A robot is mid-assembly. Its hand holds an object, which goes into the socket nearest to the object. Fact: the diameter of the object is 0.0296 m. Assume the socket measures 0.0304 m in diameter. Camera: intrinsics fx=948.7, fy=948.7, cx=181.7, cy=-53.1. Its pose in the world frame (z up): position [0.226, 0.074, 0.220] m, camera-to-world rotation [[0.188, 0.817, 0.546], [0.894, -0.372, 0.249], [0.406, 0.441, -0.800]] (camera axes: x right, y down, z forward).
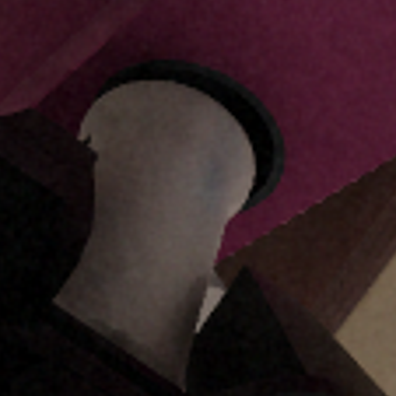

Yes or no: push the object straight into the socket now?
No. Swing the object's rear end 6° to the far side, pivoting on its leading end. Move the object 2 mm right. Then push it straight in.
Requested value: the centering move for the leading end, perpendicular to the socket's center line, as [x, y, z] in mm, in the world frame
[0.8, 1.5, 1.3]
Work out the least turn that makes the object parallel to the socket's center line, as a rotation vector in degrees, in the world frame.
[3, 3, 3]
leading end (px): (166, 154)
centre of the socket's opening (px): (185, 141)
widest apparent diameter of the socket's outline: 181 px
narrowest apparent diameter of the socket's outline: 130 px
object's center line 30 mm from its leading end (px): (114, 287)
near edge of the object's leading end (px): (194, 85)
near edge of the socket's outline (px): (211, 78)
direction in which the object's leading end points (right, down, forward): [0.22, -0.42, 0.88]
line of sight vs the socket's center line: 45°
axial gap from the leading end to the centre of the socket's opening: 4 mm
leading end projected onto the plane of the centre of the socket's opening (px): (173, 137)
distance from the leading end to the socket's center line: 2 mm
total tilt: 6°
